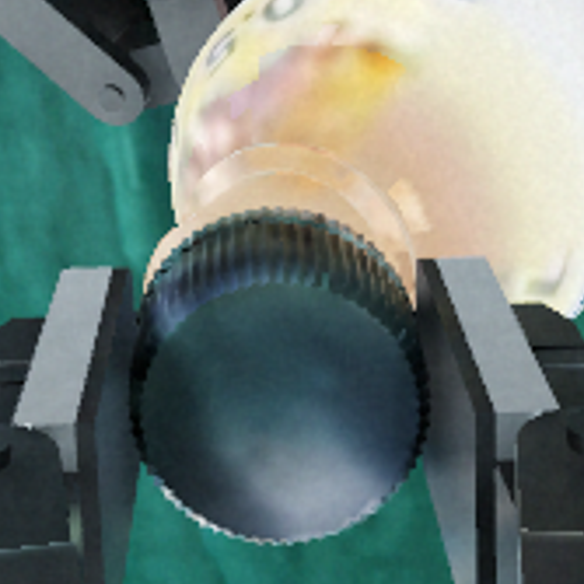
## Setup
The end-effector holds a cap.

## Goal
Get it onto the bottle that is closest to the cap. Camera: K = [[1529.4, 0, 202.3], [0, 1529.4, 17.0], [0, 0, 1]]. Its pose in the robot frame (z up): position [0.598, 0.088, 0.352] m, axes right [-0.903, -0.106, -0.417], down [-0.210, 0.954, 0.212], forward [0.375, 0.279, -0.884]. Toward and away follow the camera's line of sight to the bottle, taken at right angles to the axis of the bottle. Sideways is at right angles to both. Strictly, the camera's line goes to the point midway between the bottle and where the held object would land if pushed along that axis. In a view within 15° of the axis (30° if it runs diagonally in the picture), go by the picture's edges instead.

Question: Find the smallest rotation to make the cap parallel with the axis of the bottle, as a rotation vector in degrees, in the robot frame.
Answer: [-5, 23, 0]
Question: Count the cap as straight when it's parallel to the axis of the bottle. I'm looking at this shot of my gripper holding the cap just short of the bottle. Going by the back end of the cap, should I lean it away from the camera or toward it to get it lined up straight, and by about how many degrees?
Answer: Away from the camera, 17°
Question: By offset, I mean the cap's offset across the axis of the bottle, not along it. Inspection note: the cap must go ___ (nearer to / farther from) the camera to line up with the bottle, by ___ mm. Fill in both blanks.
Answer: Farther from, 7 mm
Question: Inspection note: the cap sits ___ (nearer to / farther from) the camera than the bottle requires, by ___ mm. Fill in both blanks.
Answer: Nearer to, 7 mm
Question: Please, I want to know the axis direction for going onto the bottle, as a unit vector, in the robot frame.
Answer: [0.00, 0.00, -1.00]
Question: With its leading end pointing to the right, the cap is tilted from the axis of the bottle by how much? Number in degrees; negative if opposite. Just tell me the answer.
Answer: -17
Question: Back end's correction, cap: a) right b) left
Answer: b
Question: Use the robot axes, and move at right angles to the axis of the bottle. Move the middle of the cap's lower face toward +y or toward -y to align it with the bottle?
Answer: +y
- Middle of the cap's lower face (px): (275, 340)
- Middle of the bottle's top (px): (241, 316)
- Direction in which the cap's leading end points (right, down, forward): [0.02, -0.20, 0.98]
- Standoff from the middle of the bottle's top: 9 mm
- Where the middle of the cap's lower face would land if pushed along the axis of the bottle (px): (305, 309)
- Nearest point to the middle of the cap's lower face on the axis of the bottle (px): (209, 347)
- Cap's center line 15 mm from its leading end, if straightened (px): (217, 402)
